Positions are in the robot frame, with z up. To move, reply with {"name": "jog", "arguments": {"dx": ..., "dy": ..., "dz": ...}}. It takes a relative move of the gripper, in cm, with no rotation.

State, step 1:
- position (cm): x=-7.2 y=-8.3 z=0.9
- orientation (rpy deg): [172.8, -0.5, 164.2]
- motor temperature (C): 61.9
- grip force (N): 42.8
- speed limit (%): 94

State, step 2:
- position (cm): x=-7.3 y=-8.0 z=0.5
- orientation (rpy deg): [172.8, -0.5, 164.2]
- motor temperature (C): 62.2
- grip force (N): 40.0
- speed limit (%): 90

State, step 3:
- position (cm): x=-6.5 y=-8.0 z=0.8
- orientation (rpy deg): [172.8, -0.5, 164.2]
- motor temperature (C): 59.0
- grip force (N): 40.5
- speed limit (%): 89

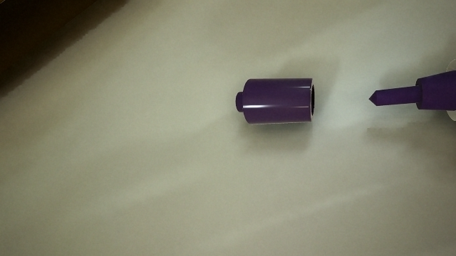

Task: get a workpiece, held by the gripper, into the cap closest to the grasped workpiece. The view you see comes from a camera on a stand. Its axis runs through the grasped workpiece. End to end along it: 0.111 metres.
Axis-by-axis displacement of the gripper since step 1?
x=0.7 y=0.3 z=-0.1

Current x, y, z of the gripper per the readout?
x=-6.5 y=-8.0 z=0.8
